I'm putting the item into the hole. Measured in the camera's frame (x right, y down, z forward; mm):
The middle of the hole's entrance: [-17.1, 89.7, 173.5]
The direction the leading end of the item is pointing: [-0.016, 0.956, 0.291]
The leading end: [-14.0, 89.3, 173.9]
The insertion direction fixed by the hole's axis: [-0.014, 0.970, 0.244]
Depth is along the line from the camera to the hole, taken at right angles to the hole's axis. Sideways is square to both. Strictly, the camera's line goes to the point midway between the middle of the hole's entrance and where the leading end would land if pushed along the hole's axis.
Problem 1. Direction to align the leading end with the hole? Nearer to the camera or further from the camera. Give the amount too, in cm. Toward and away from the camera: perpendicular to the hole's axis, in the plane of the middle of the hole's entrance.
0.02 cm nearer

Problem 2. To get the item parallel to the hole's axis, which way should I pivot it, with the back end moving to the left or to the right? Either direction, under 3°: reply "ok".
ok

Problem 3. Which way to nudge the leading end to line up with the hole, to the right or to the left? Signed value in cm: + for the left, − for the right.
0.31

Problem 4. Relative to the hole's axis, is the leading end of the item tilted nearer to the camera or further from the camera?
further
